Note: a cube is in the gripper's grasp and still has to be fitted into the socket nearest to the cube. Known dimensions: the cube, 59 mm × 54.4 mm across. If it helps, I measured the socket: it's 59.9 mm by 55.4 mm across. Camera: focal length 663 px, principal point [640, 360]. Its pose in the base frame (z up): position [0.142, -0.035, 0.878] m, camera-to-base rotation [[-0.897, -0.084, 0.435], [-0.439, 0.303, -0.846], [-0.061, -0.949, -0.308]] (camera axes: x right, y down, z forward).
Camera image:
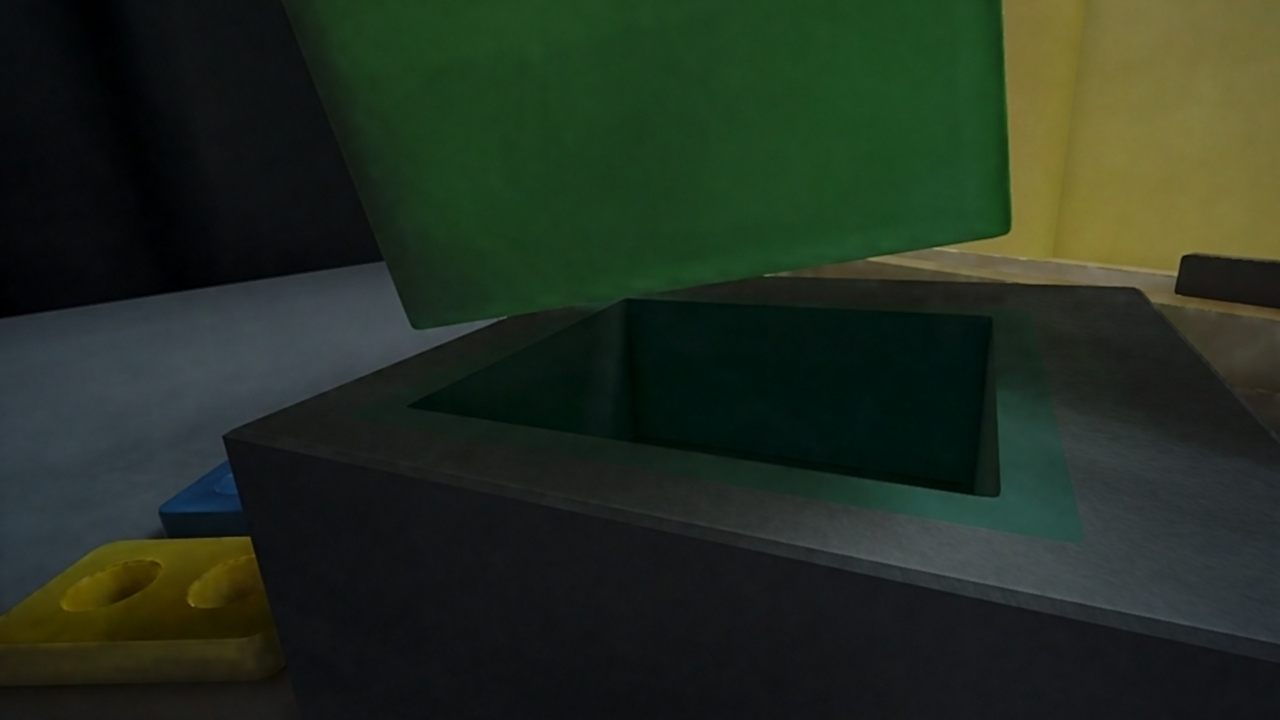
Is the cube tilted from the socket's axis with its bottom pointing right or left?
Right
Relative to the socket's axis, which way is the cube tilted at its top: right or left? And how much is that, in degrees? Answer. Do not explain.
10 degrees left
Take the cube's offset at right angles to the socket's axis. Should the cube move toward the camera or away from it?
toward
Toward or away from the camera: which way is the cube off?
Away from the camera
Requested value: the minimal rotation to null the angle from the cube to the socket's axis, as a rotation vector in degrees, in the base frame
[8, -8, 0]
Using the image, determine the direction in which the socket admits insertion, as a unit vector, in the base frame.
[0.00, 0.00, -1.00]
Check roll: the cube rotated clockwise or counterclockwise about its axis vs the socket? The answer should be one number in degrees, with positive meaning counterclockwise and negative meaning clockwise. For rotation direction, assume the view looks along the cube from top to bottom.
9
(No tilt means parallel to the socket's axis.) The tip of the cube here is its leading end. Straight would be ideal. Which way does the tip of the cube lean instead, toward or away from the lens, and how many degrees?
Away from the lens, 5°
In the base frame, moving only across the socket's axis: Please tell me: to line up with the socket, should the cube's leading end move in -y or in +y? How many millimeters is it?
4 mm +y
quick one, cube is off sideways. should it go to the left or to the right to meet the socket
to the right
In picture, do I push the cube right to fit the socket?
Yes
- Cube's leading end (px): [713, 225]
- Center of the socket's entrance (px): [733, 356]
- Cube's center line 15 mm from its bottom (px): [688, 106]
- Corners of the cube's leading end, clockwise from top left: [409, 334], [581, 220], [935, 146], [1016, 238]
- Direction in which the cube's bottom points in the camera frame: [0.24, 0.90, 0.35]
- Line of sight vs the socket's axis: 72 degrees
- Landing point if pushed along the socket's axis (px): [716, 344]
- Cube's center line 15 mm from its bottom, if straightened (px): [710, 102]
